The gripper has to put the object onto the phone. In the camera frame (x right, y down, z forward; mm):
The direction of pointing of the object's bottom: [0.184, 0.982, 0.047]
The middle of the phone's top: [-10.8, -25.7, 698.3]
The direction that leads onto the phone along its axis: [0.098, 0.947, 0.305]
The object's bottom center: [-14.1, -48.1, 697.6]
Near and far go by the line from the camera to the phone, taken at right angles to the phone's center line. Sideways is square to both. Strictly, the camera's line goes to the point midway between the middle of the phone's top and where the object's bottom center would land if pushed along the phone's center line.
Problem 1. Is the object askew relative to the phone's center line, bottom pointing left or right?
right

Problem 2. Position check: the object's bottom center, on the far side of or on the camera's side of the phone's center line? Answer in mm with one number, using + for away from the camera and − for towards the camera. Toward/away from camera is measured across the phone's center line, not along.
6.2

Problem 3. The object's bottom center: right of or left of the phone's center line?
left

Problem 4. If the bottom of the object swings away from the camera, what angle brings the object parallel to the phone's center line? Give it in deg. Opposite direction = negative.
15.1
